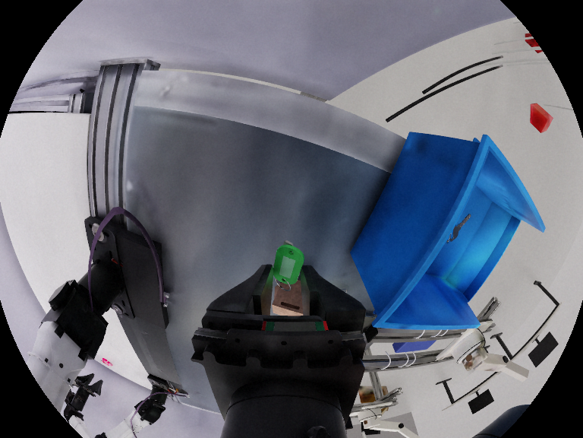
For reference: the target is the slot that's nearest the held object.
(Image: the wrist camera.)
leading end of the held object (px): [281, 288]
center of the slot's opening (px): [290, 305]
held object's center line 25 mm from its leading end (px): [285, 274]
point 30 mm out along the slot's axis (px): [290, 293]
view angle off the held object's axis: 30°
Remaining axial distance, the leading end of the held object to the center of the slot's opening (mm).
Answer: Can't tell exactly at this size: roughly 20 to 44 mm. A closer look would settle it.
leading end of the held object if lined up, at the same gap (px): [290, 292]
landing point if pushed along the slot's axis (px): [282, 302]
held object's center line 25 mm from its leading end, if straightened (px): [281, 274]
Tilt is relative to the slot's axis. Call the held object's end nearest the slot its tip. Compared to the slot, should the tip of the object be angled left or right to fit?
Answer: Right.
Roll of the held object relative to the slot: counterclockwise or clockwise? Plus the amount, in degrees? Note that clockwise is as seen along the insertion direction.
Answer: 20° clockwise
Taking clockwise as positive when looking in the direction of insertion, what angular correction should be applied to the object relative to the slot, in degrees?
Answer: -20°
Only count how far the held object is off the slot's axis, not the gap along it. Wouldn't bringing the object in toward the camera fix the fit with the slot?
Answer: Yes
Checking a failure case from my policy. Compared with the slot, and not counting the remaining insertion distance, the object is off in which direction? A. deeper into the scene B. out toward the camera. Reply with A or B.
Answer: A
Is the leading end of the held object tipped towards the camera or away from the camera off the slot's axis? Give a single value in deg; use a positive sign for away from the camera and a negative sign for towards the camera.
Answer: -1
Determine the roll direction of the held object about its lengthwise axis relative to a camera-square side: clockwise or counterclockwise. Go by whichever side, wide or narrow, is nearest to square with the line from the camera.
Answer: clockwise
